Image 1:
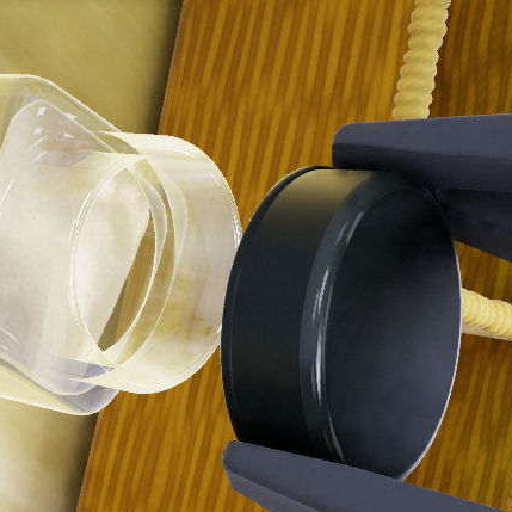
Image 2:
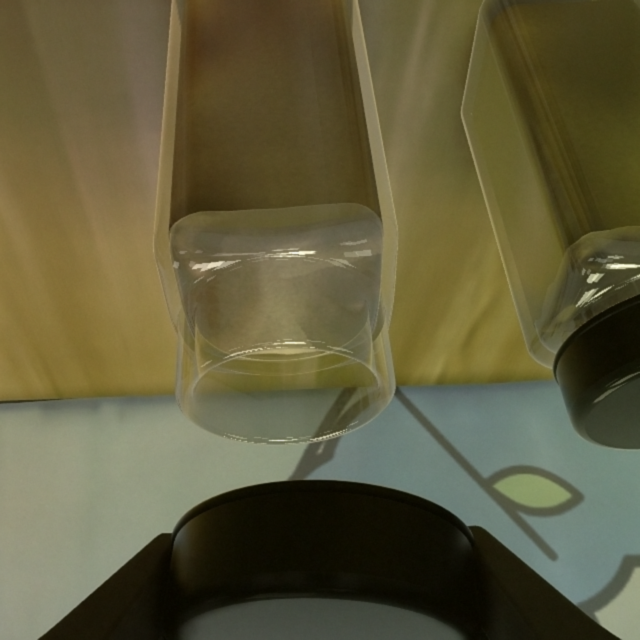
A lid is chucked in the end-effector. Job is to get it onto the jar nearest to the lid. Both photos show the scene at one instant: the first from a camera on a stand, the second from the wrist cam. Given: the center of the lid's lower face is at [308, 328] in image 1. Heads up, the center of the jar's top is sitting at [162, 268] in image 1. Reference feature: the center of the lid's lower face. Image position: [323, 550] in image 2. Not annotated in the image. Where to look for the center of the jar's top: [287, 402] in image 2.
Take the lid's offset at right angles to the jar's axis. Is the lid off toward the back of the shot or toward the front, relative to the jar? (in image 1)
Toward the back

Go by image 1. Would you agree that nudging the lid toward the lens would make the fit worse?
No

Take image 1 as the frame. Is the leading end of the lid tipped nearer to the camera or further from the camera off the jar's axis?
nearer

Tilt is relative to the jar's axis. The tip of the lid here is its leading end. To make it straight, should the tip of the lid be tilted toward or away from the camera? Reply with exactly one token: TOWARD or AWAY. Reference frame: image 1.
AWAY

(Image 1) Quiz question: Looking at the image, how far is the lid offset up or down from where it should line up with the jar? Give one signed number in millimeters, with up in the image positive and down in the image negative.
-5.1 mm

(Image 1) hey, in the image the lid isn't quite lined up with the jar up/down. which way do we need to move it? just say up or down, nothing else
up

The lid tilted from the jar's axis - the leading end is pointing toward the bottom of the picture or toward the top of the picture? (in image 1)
down
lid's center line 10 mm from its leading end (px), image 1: [373, 334]
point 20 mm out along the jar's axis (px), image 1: [265, 283]
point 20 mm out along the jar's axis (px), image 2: [294, 516]
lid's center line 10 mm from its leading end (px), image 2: [321, 621]
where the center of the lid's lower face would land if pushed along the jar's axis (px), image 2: [310, 388]
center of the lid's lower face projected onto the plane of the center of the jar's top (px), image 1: [169, 304]
